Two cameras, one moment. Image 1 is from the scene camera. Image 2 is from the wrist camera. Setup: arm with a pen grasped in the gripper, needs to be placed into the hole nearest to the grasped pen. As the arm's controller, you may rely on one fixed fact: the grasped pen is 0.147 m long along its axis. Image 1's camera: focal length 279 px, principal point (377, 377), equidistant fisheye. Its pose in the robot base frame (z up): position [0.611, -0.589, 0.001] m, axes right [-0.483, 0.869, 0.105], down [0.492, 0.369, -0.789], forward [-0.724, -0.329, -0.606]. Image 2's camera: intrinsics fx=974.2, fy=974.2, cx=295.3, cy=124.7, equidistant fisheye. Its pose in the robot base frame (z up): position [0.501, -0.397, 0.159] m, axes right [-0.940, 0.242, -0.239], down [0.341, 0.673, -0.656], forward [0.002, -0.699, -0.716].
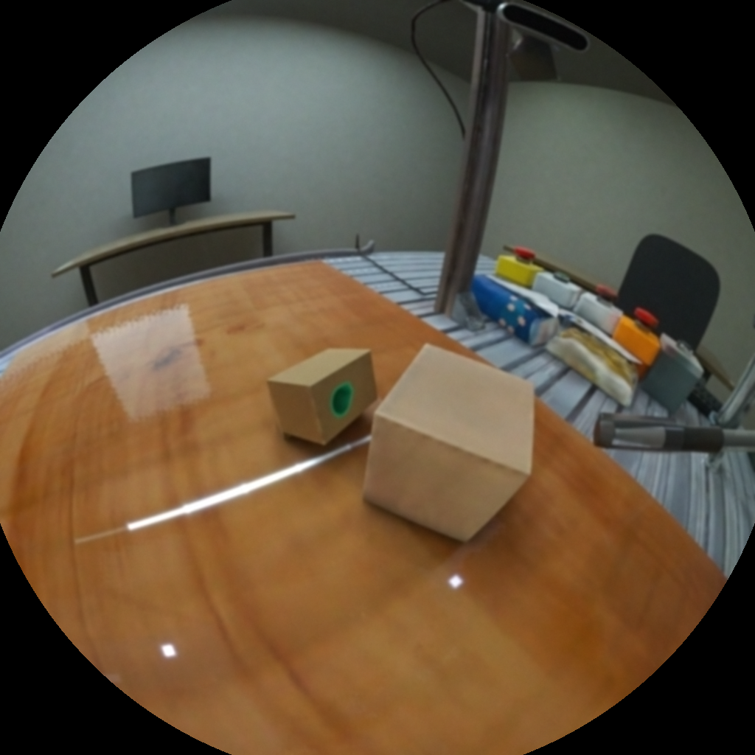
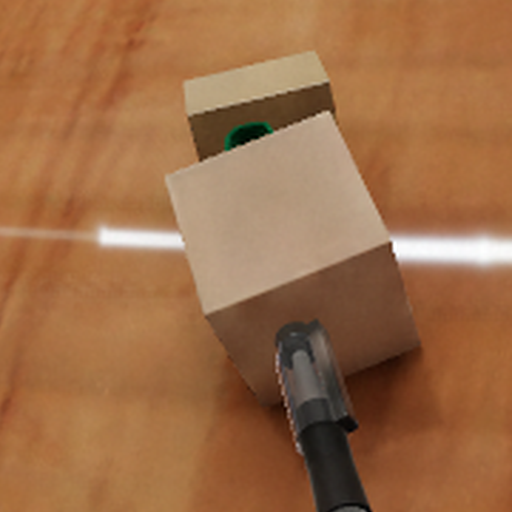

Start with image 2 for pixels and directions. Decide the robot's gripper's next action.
It's lined up and straight, so push it straight in.
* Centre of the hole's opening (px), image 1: (342, 399)
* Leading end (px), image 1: (596, 430)
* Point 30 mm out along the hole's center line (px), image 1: (392, 406)
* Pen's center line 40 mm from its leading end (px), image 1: (675, 435)
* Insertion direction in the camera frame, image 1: [-0.85, -0.07, 0.52]
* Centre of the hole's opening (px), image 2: (250, 141)
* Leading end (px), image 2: (298, 335)
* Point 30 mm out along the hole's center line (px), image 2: (259, 178)
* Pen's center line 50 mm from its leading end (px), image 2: (336, 466)
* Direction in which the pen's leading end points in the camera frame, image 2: [-0.16, -0.41, 0.90]
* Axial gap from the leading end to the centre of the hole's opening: 120.4 mm
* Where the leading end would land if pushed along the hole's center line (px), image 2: (250, 141)
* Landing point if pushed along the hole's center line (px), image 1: (342, 399)
